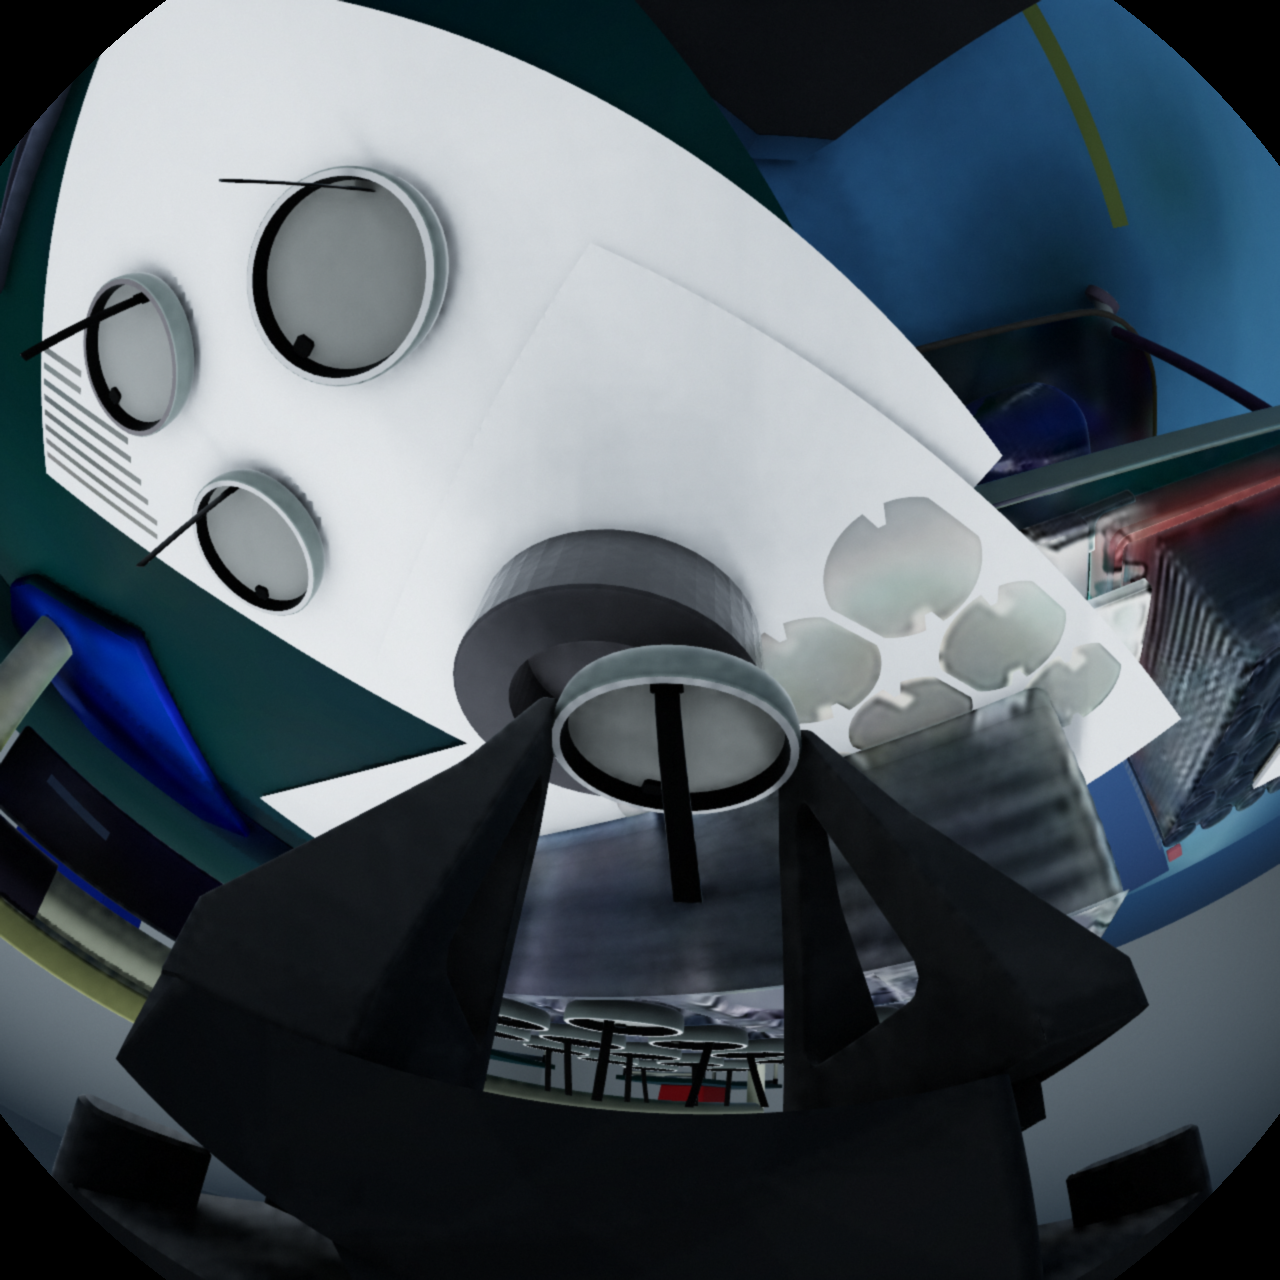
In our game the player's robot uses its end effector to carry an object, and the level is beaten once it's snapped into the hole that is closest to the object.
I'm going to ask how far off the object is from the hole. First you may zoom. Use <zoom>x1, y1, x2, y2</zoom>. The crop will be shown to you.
<zoom>320, 370, 1000, 1050</zoom>
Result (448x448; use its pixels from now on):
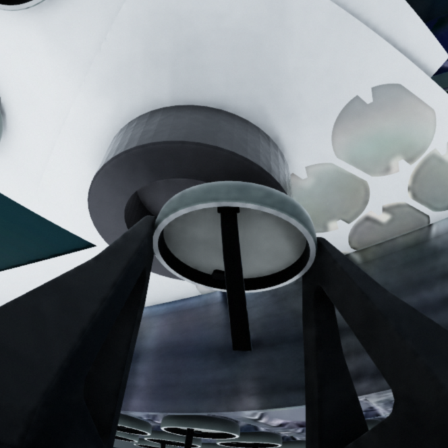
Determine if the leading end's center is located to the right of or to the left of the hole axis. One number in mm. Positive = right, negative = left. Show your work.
Leading end at (235, 230), hole at (188, 227)
Gap along the axis ≈ 17.3 mm
Pushed straight in, it lands at (237, 191)
Its miss has a component of 44.5 px right
Scale that way ≈ 2.8 px/mm
Offset = 44.5 / 2.8 = 15.9 mm
Answer: 15.9
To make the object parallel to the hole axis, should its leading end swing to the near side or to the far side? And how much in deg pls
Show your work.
If it were straight, the object would be seen about 50° from end-on
It's seen about 54° from end-on
Its rear end leans 54 - 50 = 4° to the far side, so its leading end points to the near side
Answer: 4° to the far side
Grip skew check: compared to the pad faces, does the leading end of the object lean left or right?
right
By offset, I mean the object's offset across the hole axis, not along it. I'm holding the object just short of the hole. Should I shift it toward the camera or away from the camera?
I should shift it away from the camera.
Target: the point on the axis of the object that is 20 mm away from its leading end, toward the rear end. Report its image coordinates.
(230, 289)
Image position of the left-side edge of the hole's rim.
(124, 218)
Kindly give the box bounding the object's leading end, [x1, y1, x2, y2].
[160, 177, 311, 269]
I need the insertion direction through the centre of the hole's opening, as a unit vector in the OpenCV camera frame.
[0.09, -0.67, 0.74]
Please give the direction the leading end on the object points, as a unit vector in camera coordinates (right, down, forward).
[0.11, -0.71, 0.70]
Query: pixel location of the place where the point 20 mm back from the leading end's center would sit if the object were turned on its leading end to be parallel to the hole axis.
(231, 287)
